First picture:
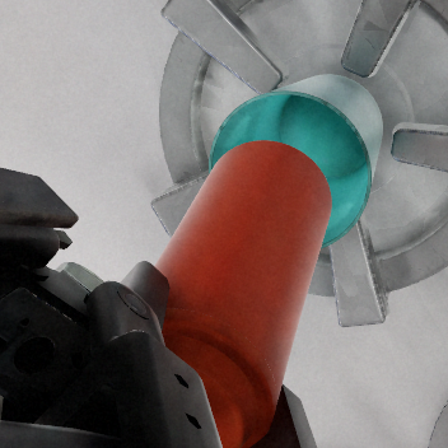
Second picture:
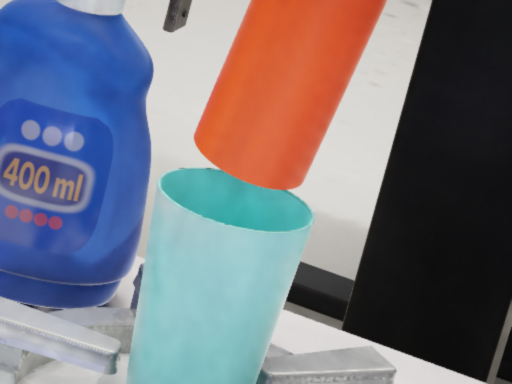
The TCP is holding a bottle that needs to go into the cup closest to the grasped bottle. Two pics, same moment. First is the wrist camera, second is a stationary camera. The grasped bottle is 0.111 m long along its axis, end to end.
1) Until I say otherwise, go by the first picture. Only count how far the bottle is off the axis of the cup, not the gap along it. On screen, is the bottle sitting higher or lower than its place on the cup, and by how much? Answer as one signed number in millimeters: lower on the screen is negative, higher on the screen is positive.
-3.3 mm

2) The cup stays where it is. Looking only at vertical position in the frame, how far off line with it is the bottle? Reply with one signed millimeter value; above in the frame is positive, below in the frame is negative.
-3.3 mm

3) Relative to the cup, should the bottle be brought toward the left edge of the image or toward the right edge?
It should be brought toward the right edge.

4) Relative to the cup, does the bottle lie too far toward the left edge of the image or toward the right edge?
It lies too far toward the left edge.

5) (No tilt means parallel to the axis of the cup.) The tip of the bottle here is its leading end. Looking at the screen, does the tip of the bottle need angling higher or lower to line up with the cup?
Lower

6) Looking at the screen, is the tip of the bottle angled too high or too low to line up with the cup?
Too high

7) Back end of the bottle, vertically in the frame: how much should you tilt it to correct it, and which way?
10.2°, up

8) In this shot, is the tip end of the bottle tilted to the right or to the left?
It's tilted to the left.

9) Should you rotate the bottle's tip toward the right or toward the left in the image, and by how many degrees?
Toward the right, 3.1°
